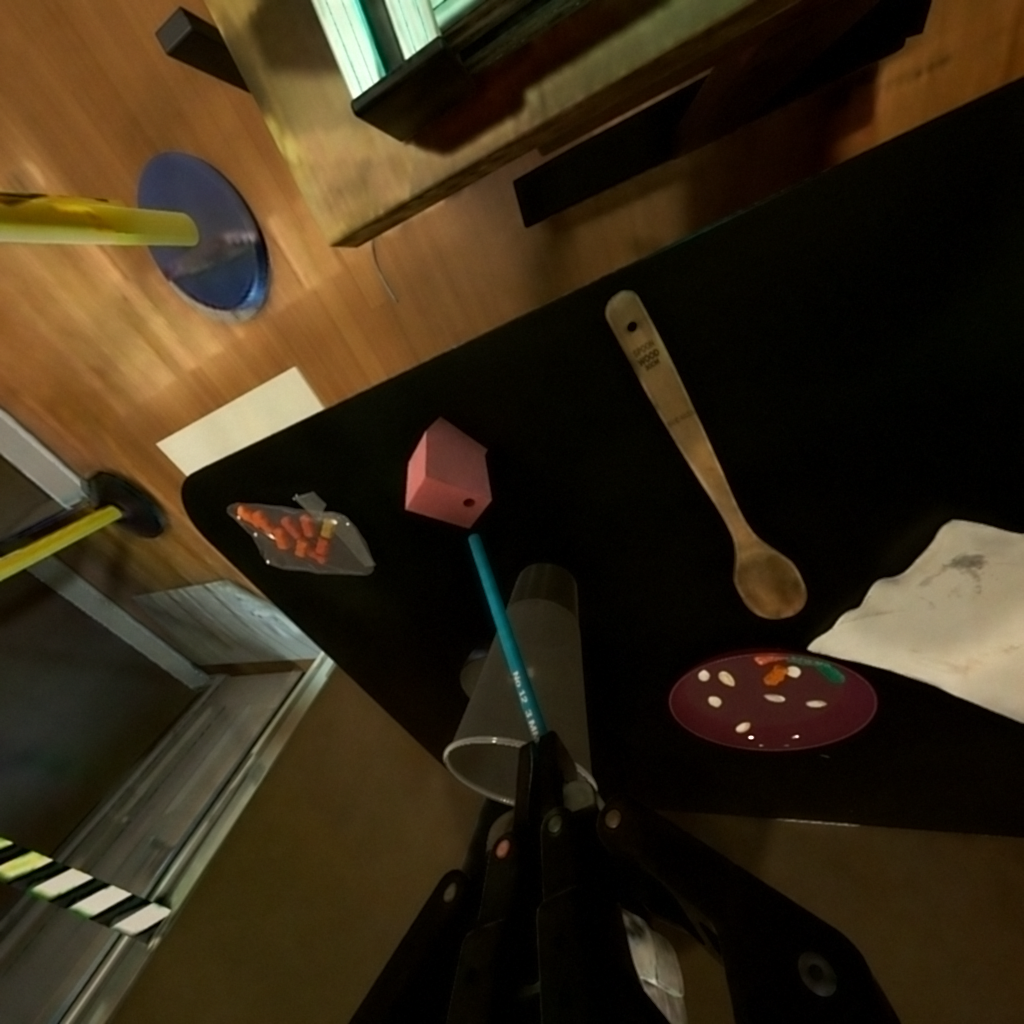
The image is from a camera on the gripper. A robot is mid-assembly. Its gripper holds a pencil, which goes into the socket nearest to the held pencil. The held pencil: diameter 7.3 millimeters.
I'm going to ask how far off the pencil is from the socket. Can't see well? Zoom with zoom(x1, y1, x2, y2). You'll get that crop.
zoom(440, 480, 550, 590)
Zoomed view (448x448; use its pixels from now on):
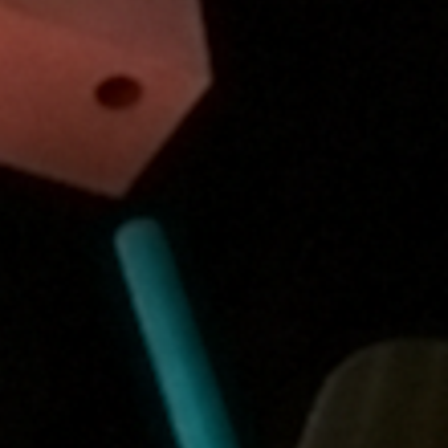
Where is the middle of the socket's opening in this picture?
(119, 92)
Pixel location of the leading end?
(138, 232)
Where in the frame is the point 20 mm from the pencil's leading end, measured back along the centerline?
(172, 333)
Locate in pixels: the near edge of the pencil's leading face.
(136, 217)
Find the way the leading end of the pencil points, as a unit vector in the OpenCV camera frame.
[-0.32, -0.71, 0.63]
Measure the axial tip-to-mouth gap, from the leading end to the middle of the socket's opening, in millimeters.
30.0 mm
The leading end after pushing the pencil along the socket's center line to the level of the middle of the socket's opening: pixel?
(124, 98)
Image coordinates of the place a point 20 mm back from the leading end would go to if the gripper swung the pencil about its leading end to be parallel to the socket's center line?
(148, 335)
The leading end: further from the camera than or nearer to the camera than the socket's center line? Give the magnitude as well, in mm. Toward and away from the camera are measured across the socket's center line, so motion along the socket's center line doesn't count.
Further, 1.4 mm
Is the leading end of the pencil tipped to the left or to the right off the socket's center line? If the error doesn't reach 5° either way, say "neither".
Left
